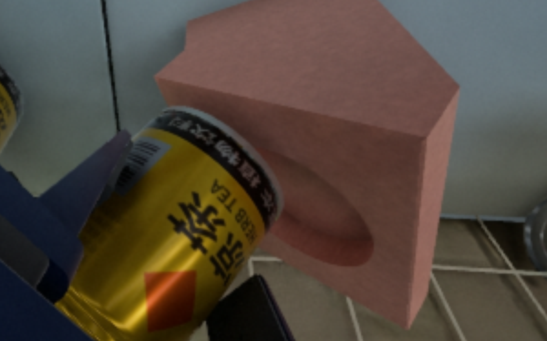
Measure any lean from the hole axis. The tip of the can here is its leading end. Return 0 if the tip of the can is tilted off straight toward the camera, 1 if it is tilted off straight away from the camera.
1
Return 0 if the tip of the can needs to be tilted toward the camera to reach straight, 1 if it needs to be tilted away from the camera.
0
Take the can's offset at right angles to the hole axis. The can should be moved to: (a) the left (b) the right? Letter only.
b
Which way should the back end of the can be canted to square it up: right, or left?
It should be canted left.
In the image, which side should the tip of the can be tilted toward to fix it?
Right
